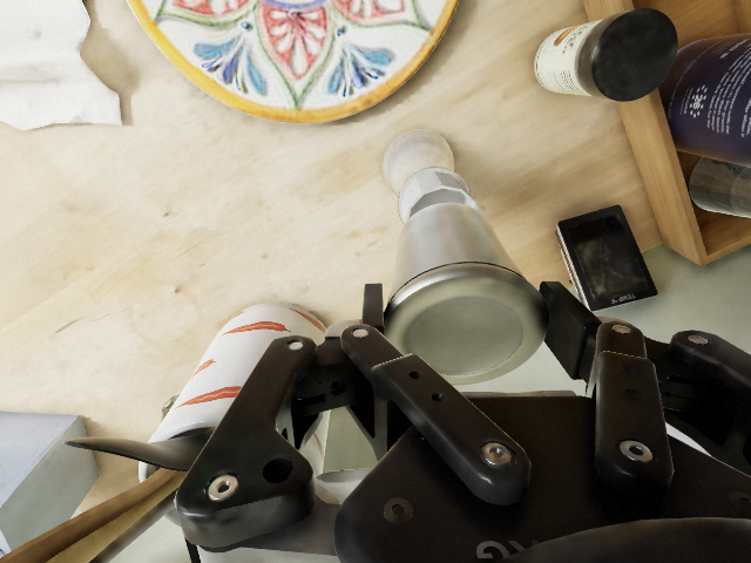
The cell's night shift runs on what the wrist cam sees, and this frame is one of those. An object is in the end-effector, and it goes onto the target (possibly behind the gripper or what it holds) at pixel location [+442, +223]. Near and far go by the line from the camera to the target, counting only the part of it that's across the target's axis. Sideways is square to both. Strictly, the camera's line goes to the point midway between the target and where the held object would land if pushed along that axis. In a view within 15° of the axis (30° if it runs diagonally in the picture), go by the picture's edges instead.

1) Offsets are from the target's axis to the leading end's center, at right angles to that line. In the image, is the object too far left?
Yes
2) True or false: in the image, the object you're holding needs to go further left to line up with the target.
False
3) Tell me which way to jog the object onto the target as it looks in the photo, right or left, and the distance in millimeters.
Right, 3.1 millimeters
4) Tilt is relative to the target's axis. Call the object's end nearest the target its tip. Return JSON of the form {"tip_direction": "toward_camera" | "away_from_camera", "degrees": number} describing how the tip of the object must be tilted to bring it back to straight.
{"tip_direction": "away_from_camera", "degrees": 13}
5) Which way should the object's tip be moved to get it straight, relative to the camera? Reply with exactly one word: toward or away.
away
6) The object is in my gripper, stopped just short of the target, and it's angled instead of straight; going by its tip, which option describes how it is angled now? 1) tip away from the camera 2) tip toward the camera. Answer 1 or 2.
2
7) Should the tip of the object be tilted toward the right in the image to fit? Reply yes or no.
no
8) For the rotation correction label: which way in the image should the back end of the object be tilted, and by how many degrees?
Right, 6°
